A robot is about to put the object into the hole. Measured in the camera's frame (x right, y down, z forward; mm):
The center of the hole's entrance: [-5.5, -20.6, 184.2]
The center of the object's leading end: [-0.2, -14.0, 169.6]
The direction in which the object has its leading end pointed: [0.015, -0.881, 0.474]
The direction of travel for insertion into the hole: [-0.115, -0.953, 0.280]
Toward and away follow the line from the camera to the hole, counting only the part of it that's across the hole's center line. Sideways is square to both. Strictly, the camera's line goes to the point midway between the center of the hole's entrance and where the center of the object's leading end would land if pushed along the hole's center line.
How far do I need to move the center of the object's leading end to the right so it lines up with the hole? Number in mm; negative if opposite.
-4.4

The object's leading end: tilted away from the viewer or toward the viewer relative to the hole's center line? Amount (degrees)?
12.2° away

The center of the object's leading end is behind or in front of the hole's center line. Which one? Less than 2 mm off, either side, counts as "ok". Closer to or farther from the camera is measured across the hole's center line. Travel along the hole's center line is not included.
in front

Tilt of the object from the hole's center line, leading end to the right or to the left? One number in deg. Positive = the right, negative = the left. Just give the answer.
6.9
